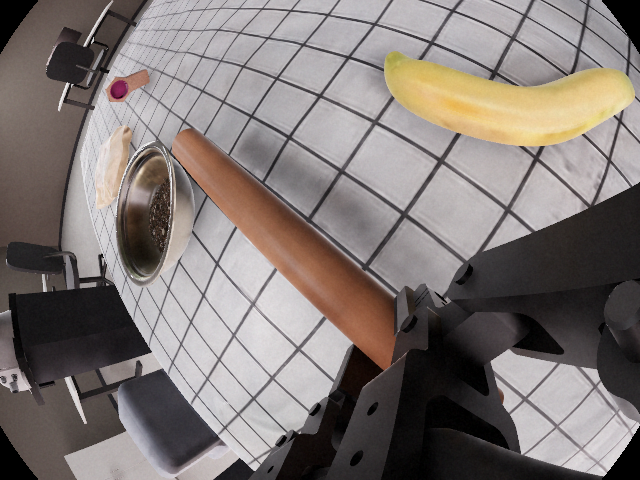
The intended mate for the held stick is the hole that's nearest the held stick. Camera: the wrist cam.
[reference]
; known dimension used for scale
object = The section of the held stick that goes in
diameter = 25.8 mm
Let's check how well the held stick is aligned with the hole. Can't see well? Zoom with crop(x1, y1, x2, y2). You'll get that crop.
crop(90, 0, 330, 240)
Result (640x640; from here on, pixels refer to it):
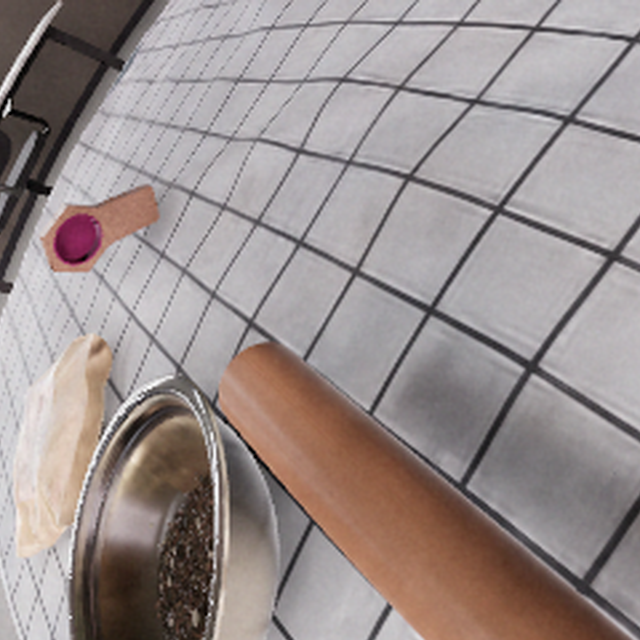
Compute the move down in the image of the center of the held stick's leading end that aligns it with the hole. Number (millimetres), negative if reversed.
-7.2
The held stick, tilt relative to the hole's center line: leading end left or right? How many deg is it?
Right, 3.9°
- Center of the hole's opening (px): (78, 239)
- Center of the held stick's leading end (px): (259, 384)
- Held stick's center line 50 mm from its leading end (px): (340, 464)
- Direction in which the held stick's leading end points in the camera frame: [-0.71, -0.61, 0.36]
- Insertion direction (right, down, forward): [-0.75, -0.56, 0.35]
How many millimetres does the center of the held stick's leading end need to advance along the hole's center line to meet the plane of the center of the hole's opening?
Hard to tell from nearly end-on: probably 242 to 288 mm. A look from the side would help.
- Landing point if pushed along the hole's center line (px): (82, 249)
